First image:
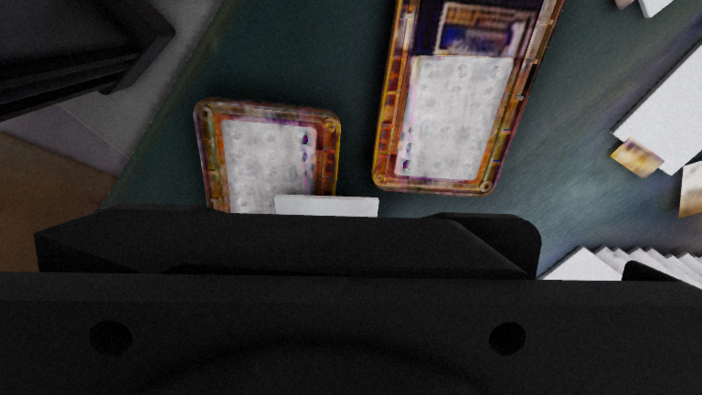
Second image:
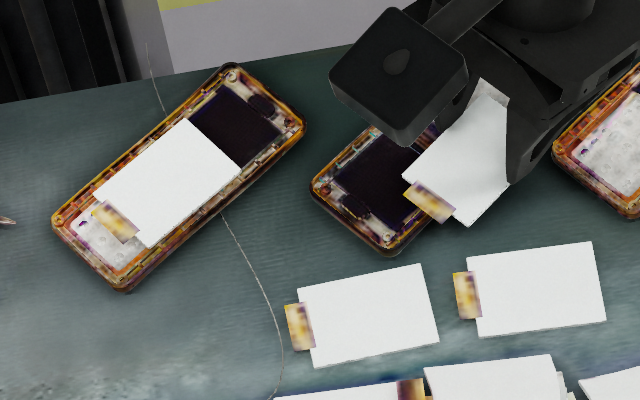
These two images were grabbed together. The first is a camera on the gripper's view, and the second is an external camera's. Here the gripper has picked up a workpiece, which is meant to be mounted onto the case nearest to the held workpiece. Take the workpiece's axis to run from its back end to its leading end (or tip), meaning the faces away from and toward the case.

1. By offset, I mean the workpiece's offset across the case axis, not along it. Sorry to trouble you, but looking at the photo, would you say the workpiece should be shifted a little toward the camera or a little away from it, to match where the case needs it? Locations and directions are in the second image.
away
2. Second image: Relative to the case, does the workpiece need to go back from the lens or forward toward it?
Back from the lens, 17 mm.
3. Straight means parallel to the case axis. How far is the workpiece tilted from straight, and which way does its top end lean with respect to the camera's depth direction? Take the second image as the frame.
2.1 degrees, top end toward the camera
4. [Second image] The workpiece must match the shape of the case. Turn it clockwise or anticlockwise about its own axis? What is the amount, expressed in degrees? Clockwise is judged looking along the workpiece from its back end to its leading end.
clockwise, 1.7°
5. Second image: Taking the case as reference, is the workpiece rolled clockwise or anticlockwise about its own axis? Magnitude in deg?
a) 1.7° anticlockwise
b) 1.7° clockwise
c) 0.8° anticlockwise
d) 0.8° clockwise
a
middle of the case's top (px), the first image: [271, 238]
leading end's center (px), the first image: [325, 249]
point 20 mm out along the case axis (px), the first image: [262, 269]
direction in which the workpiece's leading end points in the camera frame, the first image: [-0.04, -0.55, 0.84]
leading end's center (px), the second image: [476, 160]
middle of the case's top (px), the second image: [436, 137]
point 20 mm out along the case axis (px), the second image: [434, 114]
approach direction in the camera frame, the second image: [0.07, 0.50, 0.86]
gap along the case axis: 7 mm
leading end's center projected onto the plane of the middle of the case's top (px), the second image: [476, 167]
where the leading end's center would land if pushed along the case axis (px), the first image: [326, 240]
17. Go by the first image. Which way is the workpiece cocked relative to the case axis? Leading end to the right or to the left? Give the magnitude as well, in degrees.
left, 0.7°
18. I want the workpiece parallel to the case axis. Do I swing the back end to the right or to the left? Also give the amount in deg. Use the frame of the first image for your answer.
left, 0.7°
